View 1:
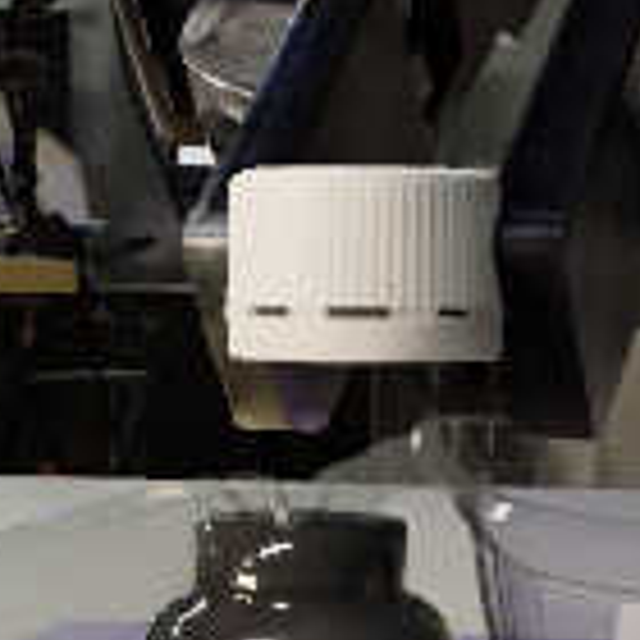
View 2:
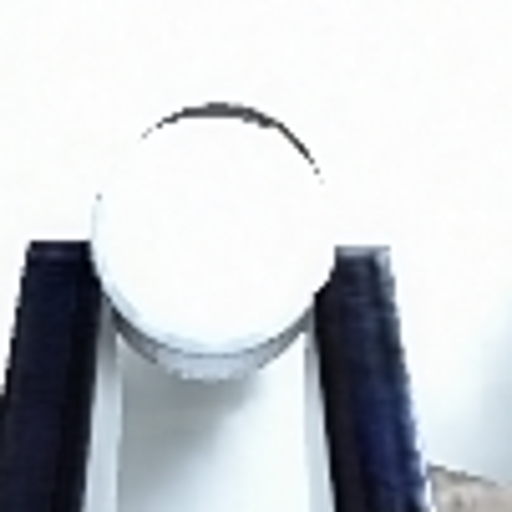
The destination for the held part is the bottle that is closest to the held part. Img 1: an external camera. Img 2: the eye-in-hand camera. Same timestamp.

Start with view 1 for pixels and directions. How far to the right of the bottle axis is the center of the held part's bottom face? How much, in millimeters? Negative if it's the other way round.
4.9
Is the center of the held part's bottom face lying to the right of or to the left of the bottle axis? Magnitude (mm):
right, 4.9 mm
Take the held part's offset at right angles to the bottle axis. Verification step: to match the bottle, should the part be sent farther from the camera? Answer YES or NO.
NO
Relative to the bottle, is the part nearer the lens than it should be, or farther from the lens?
Farther
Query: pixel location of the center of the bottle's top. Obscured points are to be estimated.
(300, 520)
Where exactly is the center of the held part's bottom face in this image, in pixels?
(365, 356)
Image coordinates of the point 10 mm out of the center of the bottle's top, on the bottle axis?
(300, 386)
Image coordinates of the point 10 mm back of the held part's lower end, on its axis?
(365, 225)
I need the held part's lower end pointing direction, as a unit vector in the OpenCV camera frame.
[0.00, 0.97, 0.22]
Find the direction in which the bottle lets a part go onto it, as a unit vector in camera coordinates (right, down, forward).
[-0.01, 0.97, 0.23]
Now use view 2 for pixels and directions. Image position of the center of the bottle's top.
(220, 185)
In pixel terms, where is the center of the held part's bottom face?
(210, 264)
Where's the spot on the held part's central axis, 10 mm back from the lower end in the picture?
(211, 242)
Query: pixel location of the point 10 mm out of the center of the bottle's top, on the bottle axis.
(221, 159)
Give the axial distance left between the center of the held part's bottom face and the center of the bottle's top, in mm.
11.8 mm
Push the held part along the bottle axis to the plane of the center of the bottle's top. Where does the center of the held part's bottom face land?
(210, 287)
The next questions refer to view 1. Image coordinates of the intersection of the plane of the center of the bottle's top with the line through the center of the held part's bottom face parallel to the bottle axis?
(364, 507)
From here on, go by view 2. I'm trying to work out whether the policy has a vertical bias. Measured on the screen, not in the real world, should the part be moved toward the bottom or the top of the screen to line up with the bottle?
Top
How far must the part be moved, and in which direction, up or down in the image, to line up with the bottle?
10.6 mm up
